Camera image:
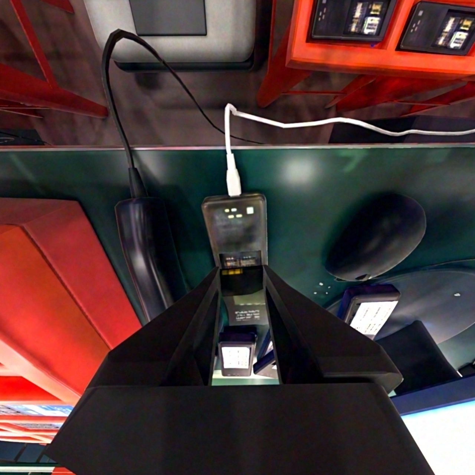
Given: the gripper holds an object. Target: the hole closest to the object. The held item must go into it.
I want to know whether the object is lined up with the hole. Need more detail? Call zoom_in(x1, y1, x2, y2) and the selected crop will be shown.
zoom_in(160, 210, 300, 350)
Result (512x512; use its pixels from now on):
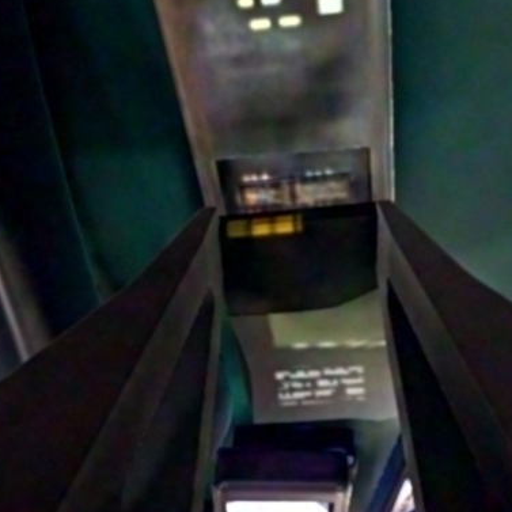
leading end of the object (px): (308, 303)
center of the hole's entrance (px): (303, 238)
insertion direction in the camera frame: [0.00, -0.54, 0.84]
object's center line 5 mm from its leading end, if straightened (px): (309, 322)
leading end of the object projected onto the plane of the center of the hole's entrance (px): (305, 224)
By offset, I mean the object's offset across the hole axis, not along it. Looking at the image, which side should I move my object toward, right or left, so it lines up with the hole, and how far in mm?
Left, 0.7 mm
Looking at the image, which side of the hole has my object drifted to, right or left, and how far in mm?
Right, 0.7 mm
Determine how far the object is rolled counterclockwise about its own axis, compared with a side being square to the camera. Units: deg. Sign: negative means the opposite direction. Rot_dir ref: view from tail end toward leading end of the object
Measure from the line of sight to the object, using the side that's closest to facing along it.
5
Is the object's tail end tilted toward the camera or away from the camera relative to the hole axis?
toward
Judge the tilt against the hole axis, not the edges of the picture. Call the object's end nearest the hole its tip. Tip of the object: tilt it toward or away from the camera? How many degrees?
Toward, 5°
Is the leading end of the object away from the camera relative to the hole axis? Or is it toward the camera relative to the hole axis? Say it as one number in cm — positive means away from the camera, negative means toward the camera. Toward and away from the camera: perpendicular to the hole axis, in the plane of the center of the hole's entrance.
-0.49
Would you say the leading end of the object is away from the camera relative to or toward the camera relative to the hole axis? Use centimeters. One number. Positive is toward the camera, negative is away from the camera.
0.49
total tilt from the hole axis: 5 degrees
